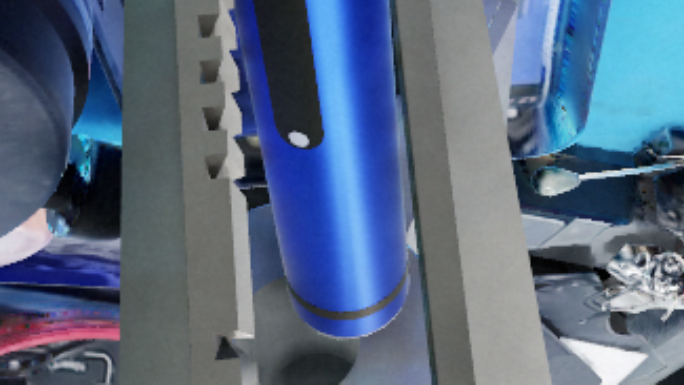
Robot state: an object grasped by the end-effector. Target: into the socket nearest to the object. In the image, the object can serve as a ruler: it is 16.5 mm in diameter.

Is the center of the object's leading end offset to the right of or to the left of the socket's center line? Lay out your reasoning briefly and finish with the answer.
Leading end at (349, 289), socket at (297, 335)
Gap along the axis ≈ 4.2 mm
Pushed straight in, it lands at (351, 300)
Its miss has a component of 60.2 px to the right
Scale that way ≈ 7.32 px/mm
Offset = 60.2 / 7.32 = 8.2 mm
Answer: Right
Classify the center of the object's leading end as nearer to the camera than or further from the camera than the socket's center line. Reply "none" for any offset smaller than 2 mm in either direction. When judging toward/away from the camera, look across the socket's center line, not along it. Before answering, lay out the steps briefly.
Leading end at (349, 289), socket at (297, 335)
Gap along the axis ≈ 4.2 mm
Pushed straight in, it lands at (351, 300)
Its miss has a component of 21.3 px further from the camera
Scale that way ≈ 7.2 px/mm
Offset = 21.3 / 7.2 = 3.0 mm
Answer: Further
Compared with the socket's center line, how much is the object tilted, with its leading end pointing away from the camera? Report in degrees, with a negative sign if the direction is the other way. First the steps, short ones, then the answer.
Leading end at (349, 289)
50 mm back along its center line: (315, 33)
If it were straight, that would be at (320, 119)
The difference has a component of 90.1 px further from the camera
At about 8.29 px/mm, that's 90.1 / 8.29 = 10.9 mm
Its rear end leans asin(10.9 / 50) = 13° that way, so its leading end points nearer to the camera
Answer: -13
